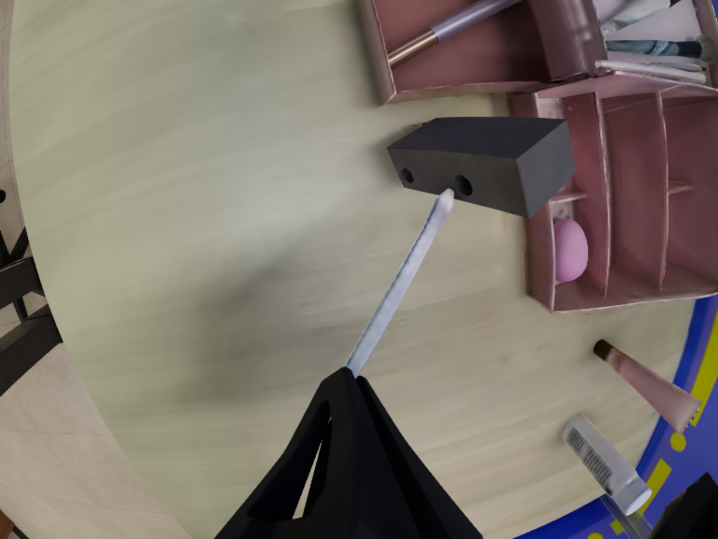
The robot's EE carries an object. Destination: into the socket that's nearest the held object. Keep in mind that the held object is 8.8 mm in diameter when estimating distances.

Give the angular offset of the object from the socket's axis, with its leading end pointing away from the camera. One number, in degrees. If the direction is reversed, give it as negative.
5

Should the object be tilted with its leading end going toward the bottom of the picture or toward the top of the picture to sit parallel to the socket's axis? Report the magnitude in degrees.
Down, 20°

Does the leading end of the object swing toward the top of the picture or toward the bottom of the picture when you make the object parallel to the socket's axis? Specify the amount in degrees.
Down, 20°

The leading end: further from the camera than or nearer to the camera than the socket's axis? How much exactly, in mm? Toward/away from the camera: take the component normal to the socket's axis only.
Further, 11 mm

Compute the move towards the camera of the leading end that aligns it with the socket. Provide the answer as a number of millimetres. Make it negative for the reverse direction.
11

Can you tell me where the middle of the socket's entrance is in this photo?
(463, 185)

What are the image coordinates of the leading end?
(450, 191)

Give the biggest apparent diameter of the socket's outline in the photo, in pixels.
24 px

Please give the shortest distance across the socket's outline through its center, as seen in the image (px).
13 px

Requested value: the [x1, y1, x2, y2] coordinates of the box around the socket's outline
[454, 175, 472, 196]

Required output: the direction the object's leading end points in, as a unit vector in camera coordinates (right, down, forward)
[0.50, -0.82, 0.28]

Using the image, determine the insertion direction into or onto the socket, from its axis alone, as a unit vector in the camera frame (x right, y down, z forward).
[0.78, -0.59, 0.22]

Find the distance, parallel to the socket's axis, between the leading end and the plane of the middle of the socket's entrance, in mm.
1 mm

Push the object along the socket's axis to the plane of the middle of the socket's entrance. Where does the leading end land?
(451, 190)

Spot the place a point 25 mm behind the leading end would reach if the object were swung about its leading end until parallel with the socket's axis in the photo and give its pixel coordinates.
(412, 219)
